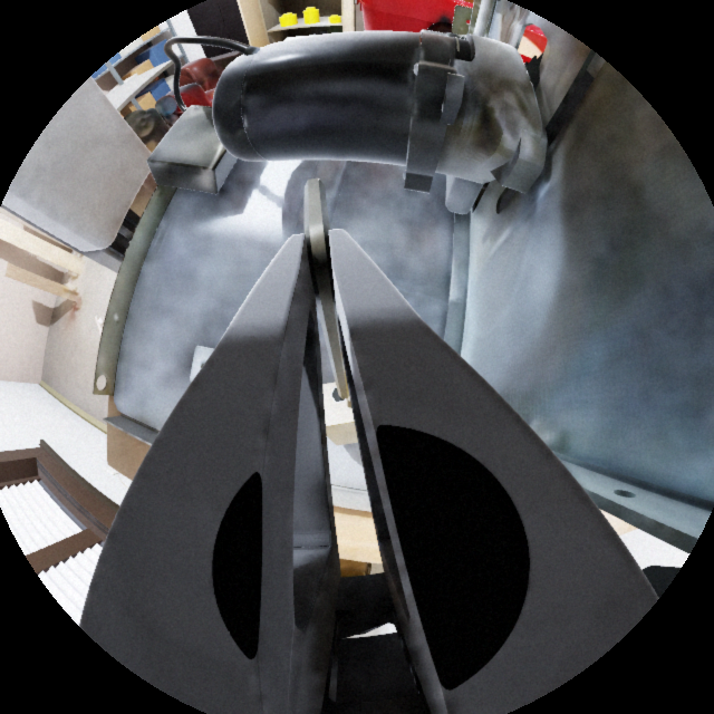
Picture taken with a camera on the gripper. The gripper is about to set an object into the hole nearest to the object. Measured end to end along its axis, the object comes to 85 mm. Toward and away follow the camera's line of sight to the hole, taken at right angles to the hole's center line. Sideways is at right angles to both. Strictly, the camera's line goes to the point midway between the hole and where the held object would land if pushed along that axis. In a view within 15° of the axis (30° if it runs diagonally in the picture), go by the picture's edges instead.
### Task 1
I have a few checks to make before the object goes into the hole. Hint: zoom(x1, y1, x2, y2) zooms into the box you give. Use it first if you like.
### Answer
zoom(300, 320, 420, 440)
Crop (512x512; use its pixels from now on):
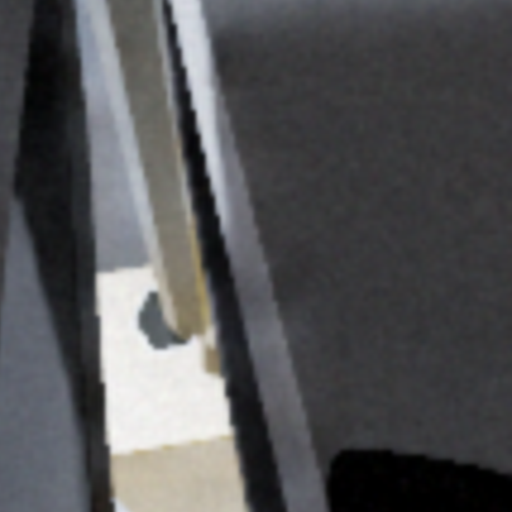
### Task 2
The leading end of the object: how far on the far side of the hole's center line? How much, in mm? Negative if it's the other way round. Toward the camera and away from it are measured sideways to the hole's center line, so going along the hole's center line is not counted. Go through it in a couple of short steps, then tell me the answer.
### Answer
Leading end at (190, 317), hole at (168, 317)
Gap along the axis ≈ 7.2 mm
Pushed straight in, it lands at (200, 341)
Its miss has a component of 35.0 px toward the camera
Scale that way ≈ 8.17 px/mm
Offset = 35.0 / 8.17 = 4.3 mm
So: -4.3
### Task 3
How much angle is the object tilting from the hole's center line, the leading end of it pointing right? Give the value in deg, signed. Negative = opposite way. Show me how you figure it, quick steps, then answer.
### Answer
Leading end at (190, 317)
50 mm back along its center line: (142, 56)
If it were straight, that would be at (74, 45)
The difference has a component of 57.2 px right
At about 14.78 px/mm, that's 57.2 / 14.78 = 3.9 mm
Its tail end leans asin(3.9 / 50) = 4° that way, so its leading end points left
So: -4
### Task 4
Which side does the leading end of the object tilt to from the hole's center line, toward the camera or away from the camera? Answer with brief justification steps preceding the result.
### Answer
If it were straight, the object would be seen about 24° from end-on
It's seen about 21° from end-on
Its tail end leans 24 - 21 = 3° toward the camera, so its leading end points away from the camera
So: away
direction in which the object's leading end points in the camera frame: [0.02, 0.47, 0.88]
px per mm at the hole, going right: 8.8
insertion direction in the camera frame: [0.12, 0.49, 0.86]
